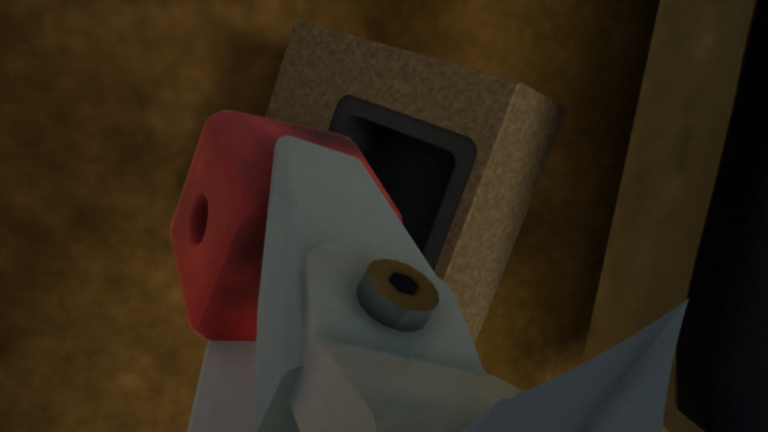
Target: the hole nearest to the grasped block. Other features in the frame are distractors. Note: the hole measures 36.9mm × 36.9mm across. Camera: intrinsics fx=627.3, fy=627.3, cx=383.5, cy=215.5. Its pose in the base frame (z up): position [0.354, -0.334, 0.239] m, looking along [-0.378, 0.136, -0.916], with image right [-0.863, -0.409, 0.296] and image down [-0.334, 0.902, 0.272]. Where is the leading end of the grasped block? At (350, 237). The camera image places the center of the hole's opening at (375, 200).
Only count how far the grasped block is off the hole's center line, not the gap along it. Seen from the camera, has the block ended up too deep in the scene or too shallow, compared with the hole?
Too shallow
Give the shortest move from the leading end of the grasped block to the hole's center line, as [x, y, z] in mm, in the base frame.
[7.7, -4.7, -11.2]
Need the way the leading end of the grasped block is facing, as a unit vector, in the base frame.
[-0.96, -0.16, -0.22]
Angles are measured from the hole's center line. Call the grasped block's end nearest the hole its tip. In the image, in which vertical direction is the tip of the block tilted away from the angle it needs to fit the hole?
Down
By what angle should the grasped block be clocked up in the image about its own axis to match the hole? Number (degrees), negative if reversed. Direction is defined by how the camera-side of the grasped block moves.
18.5
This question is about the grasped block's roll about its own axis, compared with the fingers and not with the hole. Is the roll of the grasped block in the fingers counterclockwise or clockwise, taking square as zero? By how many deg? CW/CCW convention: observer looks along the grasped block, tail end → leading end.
2.4° clockwise
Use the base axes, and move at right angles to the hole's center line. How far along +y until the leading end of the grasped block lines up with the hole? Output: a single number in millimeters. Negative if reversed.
-4.7
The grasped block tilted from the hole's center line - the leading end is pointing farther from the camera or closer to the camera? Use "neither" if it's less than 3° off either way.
closer
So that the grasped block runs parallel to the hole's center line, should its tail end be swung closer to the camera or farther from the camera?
closer
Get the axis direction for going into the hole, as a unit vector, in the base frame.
[-0.83, -0.07, -0.55]
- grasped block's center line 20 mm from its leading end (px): (264, 227)
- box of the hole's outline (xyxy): [304, 112, 459, 298]
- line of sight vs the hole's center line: 37.2°
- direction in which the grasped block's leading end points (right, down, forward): [0.83, 0.12, 0.54]
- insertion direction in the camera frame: [0.59, 0.06, 0.81]
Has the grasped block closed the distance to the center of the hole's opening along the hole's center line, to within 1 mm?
no
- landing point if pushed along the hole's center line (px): (408, 240)
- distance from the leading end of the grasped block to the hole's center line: 14.4 mm
